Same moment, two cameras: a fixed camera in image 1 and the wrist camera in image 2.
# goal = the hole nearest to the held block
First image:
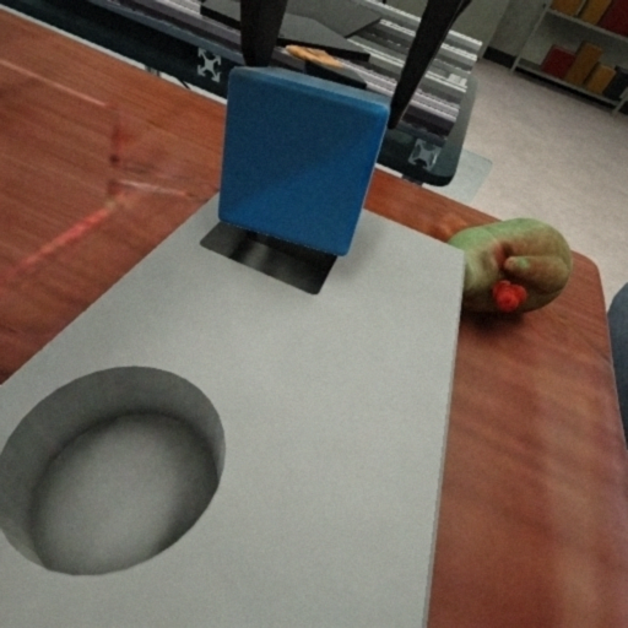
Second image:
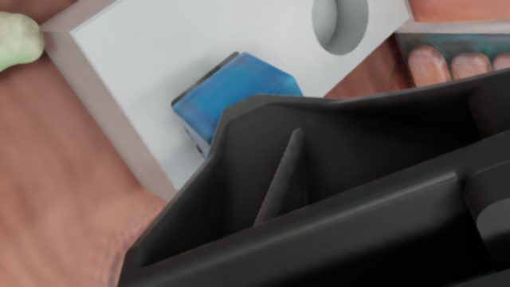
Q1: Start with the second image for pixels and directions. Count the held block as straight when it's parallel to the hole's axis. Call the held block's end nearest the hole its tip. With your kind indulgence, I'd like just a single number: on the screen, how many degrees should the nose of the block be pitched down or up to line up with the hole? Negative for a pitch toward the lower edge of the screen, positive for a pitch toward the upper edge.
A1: -13°
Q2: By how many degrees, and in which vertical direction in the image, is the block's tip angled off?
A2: 13° up
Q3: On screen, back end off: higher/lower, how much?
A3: Lower, 13°
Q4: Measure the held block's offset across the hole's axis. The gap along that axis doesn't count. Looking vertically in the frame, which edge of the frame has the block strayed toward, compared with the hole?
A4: The top edge
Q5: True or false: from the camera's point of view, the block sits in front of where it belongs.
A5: True
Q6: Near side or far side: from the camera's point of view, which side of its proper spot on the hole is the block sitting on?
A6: Near side
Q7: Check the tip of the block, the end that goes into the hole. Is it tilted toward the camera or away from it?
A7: Away from it
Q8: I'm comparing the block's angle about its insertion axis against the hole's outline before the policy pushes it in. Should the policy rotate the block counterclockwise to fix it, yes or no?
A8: No.
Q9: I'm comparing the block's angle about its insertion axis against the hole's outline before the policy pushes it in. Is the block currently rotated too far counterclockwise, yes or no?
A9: Yes.
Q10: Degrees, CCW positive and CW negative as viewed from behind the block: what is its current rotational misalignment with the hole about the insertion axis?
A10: 5°
